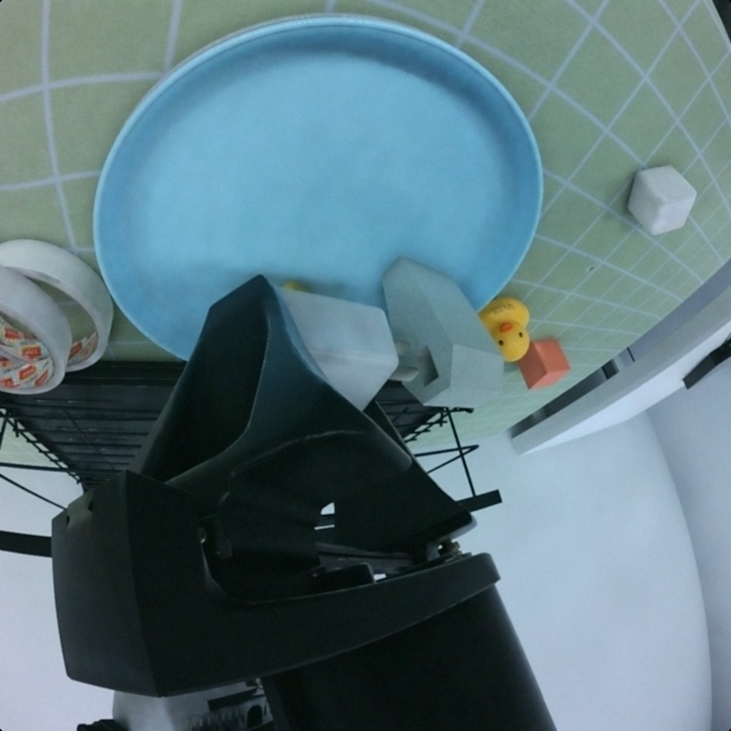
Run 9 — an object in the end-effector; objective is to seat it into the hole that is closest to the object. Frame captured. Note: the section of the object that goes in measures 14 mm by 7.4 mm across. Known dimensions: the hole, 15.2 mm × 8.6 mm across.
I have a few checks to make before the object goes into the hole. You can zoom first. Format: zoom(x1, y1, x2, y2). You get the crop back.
zoom(270, 240, 490, 460)
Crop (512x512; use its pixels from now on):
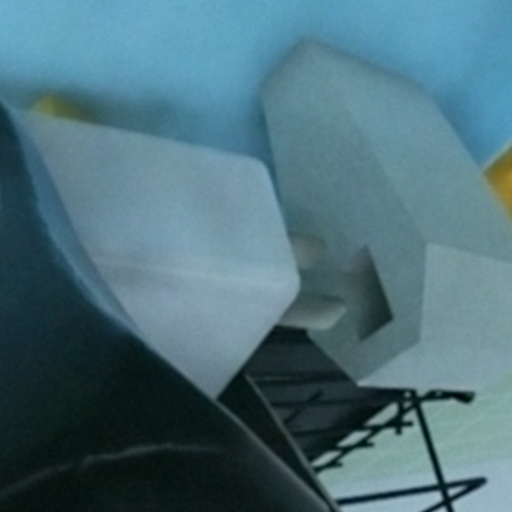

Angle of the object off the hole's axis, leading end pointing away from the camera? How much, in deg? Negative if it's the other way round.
-10

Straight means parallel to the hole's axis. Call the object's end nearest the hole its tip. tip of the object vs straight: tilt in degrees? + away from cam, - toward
-10°

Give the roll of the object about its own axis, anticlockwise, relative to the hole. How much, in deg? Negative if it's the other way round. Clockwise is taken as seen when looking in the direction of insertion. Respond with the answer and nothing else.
6

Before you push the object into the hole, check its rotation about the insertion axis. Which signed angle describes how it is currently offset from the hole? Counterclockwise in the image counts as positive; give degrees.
+6°

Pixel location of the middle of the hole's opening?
(364, 292)

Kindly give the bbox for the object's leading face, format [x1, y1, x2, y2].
[309, 238, 351, 330]

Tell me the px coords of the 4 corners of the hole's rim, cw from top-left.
(336, 268), (367, 242), (394, 319), (360, 343)

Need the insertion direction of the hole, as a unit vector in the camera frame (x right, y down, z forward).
[0.81, 0.11, 0.58]

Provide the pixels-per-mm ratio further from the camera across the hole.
4.1

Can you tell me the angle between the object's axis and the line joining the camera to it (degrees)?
57°

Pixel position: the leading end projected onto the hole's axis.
(331, 287)

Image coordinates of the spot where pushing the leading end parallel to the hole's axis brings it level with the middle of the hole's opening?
(362, 289)
